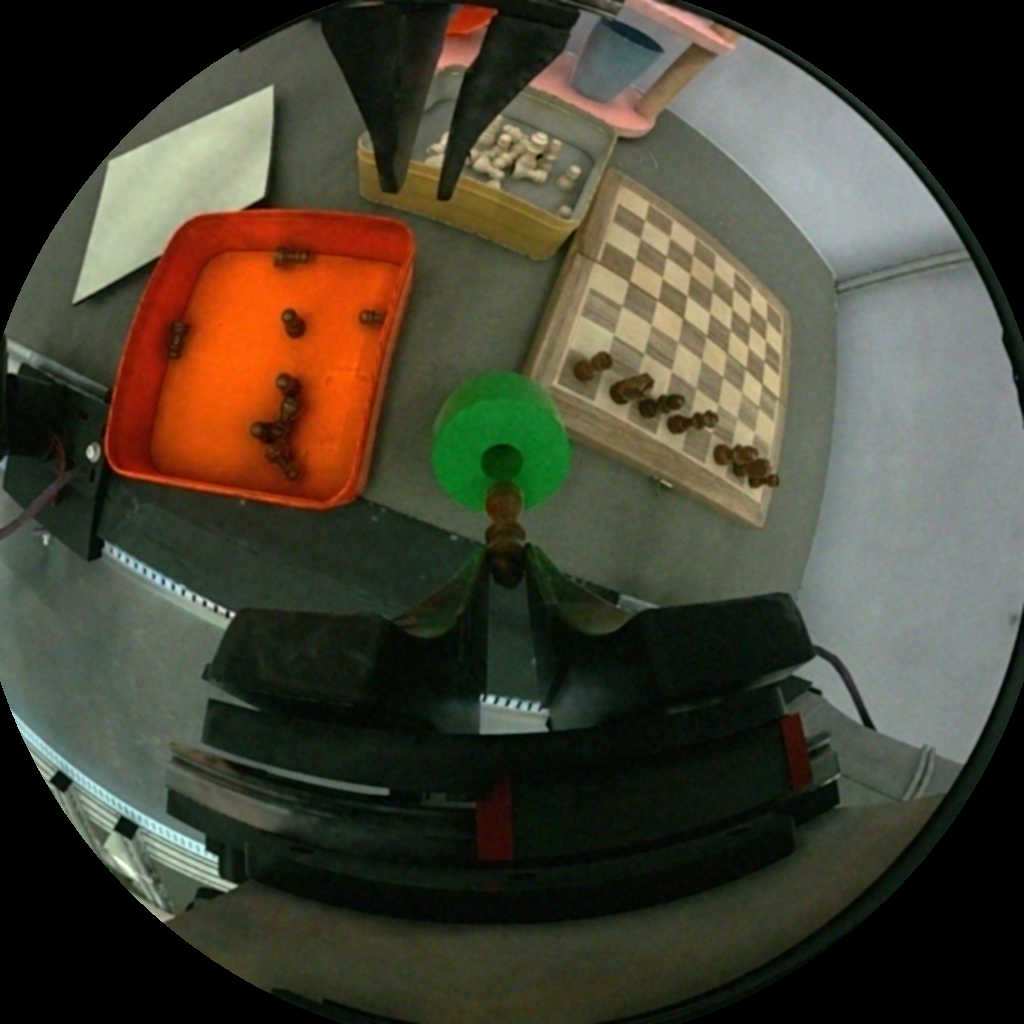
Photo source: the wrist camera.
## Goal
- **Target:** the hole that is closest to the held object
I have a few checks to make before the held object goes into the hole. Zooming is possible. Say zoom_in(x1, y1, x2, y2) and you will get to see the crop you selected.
zoom_in(380, 420, 640, 680)
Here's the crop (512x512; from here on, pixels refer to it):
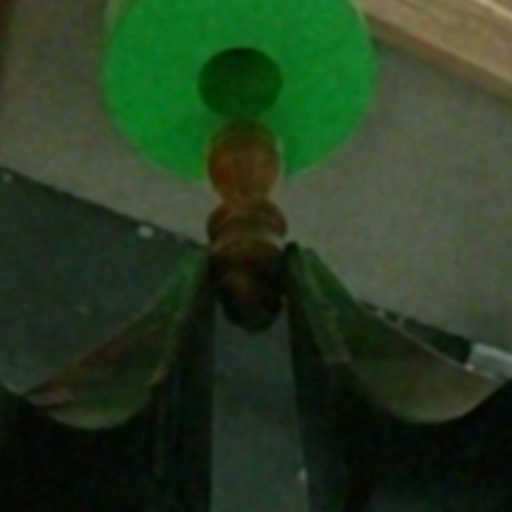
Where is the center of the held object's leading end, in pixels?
(243, 148)
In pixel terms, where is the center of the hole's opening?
(240, 83)
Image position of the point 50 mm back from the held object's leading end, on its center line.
(250, 298)
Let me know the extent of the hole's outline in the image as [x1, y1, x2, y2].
[197, 47, 282, 117]
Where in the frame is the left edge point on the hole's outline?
(197, 86)
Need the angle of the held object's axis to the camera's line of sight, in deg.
35°
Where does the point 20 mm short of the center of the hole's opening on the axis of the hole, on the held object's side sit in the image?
(243, 132)
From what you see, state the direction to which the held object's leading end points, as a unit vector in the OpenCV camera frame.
[-0.04, -0.60, 0.80]
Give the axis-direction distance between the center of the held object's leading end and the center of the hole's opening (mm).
15.2 mm
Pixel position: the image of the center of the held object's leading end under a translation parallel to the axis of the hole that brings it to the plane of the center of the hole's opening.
(241, 111)
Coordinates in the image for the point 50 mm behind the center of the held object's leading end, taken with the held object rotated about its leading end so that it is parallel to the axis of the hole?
(254, 311)
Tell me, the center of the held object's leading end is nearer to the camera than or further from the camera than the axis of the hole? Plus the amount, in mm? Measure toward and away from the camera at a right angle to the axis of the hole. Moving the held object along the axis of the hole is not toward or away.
further, 8.7 mm
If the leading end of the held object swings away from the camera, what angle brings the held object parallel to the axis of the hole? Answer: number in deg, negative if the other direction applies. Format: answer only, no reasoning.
-4
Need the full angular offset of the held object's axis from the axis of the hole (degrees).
4°
